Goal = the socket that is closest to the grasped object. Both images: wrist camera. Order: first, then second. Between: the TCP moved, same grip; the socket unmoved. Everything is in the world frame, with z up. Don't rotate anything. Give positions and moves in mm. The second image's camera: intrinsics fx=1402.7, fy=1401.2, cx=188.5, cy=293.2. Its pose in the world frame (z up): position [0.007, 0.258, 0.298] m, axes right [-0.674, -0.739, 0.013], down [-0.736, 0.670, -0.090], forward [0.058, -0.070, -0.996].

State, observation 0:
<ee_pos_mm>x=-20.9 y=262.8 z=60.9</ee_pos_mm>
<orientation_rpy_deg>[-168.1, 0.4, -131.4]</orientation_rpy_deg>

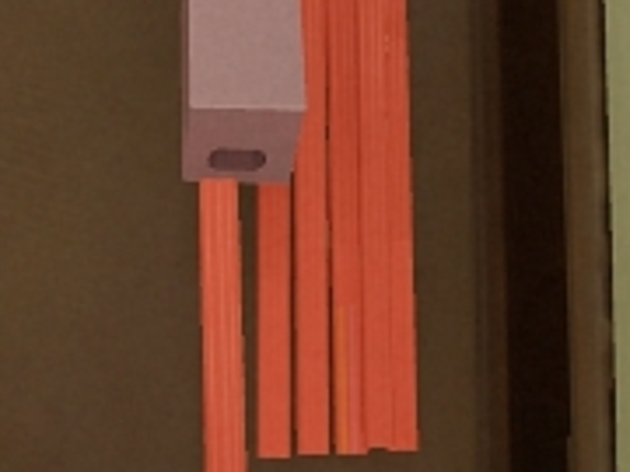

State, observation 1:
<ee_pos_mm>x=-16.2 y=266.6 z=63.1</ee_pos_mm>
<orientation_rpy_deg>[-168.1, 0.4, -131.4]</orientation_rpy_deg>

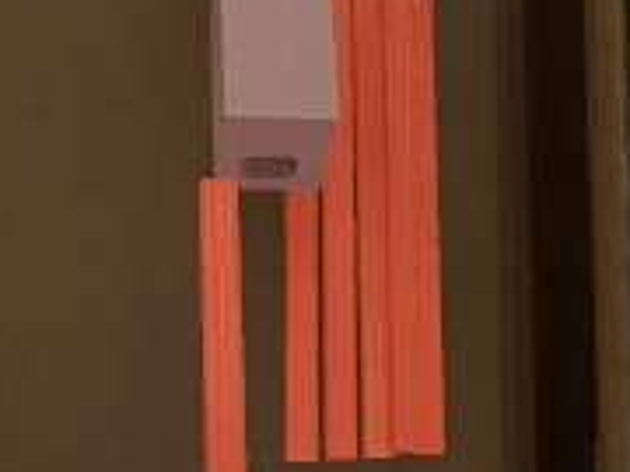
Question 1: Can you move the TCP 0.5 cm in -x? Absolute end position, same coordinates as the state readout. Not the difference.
x=-21.2 y=266.6 z=63.1

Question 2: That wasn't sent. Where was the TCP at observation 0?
x=-20.9 y=262.8 z=60.9
